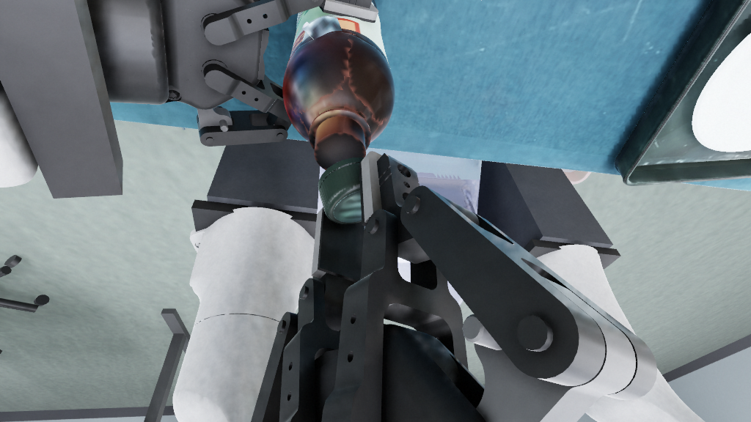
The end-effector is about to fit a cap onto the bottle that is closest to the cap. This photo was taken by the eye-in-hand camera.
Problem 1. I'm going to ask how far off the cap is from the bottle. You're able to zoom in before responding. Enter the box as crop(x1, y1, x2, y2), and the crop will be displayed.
crop(280, 90, 400, 210)
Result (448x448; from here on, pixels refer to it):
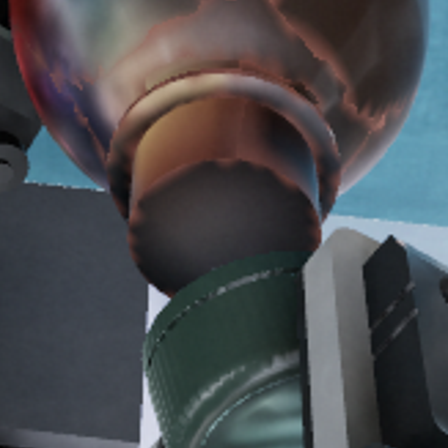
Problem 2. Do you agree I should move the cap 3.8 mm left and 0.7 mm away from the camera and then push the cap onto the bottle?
Not yet. Swing the cap's rear end 16 degrees left and 10 degrees toward the camera, pivoting on its leading end. Then make that move, and slide it straight on.
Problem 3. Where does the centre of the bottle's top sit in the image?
(225, 239)
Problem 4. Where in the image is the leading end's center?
(257, 332)
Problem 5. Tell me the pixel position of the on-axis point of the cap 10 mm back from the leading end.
(282, 396)
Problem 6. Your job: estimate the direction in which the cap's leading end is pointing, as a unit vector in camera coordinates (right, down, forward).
[-0.33, -0.80, 0.50]
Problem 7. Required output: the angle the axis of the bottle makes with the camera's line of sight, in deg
37
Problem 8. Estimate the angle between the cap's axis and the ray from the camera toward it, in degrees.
53
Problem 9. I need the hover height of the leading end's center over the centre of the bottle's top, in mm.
19.1
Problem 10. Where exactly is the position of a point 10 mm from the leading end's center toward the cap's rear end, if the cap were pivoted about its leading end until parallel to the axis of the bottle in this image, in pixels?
(259, 389)
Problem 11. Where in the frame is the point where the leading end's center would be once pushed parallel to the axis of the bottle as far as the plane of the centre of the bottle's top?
(254, 235)
